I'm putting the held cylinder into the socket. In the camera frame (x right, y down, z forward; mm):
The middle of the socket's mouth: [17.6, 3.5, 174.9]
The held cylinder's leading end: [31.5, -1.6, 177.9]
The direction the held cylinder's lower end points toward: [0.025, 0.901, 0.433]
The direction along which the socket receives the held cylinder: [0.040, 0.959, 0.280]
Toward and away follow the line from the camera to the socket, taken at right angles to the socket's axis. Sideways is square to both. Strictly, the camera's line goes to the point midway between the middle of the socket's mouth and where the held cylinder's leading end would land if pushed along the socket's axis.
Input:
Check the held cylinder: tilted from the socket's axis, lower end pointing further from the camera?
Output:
yes
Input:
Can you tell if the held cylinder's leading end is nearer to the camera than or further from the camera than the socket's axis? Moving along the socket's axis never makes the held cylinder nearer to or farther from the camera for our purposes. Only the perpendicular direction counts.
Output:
further
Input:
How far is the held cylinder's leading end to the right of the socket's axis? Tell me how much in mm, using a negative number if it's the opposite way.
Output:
13.4
